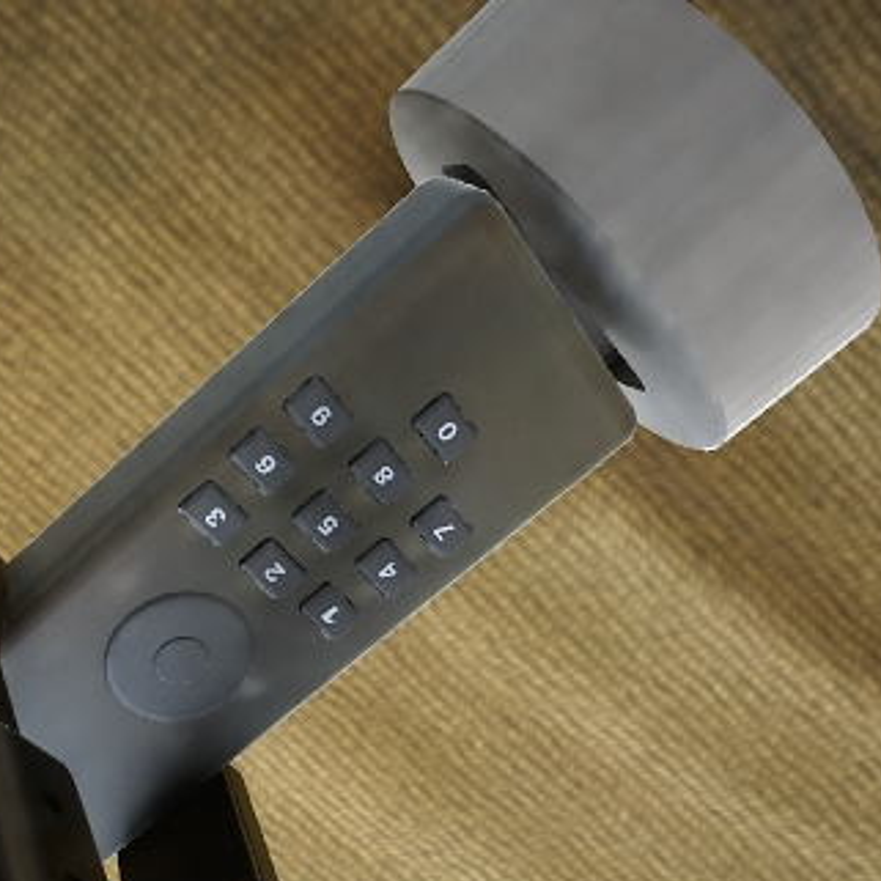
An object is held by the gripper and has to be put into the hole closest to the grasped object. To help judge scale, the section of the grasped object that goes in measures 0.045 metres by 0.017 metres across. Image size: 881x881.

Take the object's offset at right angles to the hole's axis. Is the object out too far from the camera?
No
